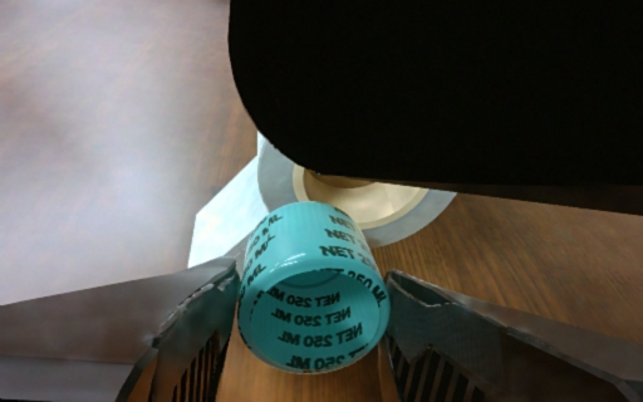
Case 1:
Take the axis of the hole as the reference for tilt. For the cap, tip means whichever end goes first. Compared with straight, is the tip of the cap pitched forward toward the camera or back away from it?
The tip is pitched back away from the camera.
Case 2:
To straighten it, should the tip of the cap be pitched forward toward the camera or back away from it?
The tip should be pitched forward toward the camera.
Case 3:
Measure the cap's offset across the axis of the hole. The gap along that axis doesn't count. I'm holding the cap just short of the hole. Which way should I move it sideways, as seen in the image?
Right.
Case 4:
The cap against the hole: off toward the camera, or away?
away
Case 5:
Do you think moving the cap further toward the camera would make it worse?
No
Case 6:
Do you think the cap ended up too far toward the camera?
No
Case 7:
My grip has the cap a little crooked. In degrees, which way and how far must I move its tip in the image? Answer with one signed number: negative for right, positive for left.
-1.9°
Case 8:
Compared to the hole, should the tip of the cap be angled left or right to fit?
Right.
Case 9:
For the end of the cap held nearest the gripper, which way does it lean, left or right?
right
